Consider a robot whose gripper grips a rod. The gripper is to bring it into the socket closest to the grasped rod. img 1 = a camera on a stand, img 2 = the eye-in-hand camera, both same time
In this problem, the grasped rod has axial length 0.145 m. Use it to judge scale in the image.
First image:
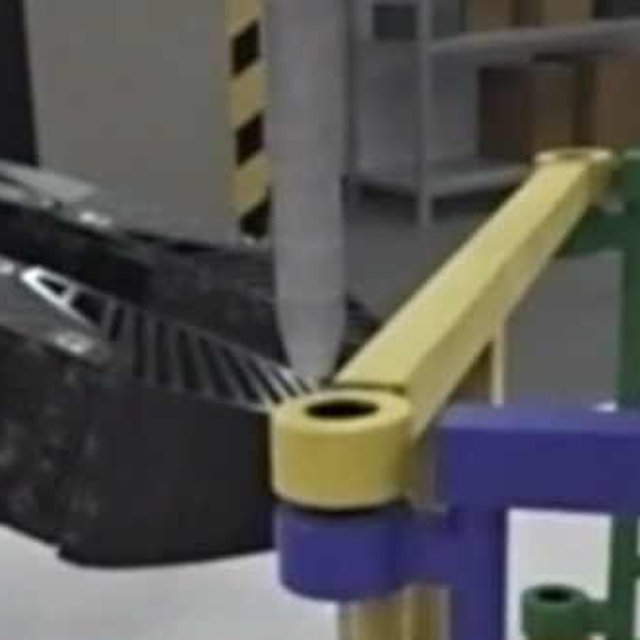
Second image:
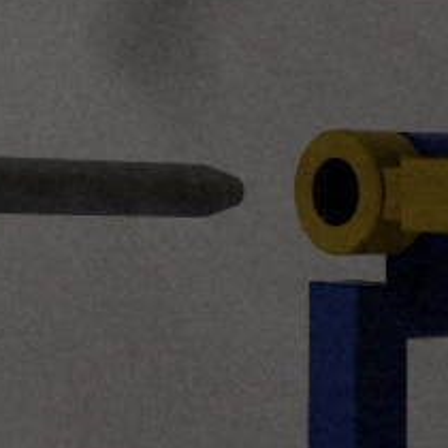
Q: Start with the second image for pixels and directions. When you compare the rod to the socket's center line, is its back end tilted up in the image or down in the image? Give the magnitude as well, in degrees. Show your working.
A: Leading end at x=233, y=191
30 mm back along its center line: x=25, y=185
If it were straight, that would be at x=20, y=191
The difference has a component of 5.2 px up in the image
At about 9.51 px/mm, that's 5.2 / 9.51 = 0.5 mm
Its back end leans asin(0.5 / 30) = 1° that way, so its leading end points down in the image
So: Up, 1 deg

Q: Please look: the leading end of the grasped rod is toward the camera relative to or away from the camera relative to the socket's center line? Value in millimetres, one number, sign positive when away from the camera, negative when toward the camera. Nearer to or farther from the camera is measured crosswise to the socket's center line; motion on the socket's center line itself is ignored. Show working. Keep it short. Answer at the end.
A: The second image: leading end at x=233, y=191, socket at x=335, y=192
The first image: leading end at x=313, y=375, socket at x=341, y=409
Let g be the gap along the axis, d the offset away from the second image's camera, and s the offset downward in the second image
s ≈ 0.0 mm
In the second image it looks 11.4 mm out along the axis: 0.73 g + 0.69 d = 11.4
In the first image it looks 3.2 mm out along the axis: 0.96 g - 0.28 d - 0.07 s = 3.2
Solving: g = 6.2 mm, d = 9.9 mm
So: 9.9

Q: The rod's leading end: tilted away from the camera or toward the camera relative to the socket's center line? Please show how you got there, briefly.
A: If it were straight, the rod would be seen about 49° from end-on
It's seen about 47° from end-on
Its back end leans 49 - 47 = 2° toward the camera, so its leading end points away from the camera
So: Away

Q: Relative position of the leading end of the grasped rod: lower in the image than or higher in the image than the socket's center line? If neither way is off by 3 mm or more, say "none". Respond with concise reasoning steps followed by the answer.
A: Leading end at x=233, y=191, socket at x=335, y=192
Gap along the axis ≈ 6.2 mm
Pushed straight in, it lands at x=274, y=191
Its miss has a component of 0.2 px up in the image
Scale that way ≈ 8.91 px/mm
Offset = 0.2 / 8.91 = 0.0 mm
So: none
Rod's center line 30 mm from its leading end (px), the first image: x=299, y=33
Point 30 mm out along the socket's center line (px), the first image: x=334, y=96
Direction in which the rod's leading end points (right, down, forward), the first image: [0.09, 0.93, 0.35]
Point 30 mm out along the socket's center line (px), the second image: x=124, y=191
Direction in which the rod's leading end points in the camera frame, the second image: [0.80, 0.10, 0.60]
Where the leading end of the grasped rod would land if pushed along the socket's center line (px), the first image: x=315, y=439

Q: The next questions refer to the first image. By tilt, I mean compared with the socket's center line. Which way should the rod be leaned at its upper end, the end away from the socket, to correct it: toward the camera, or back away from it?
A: Toward the camera
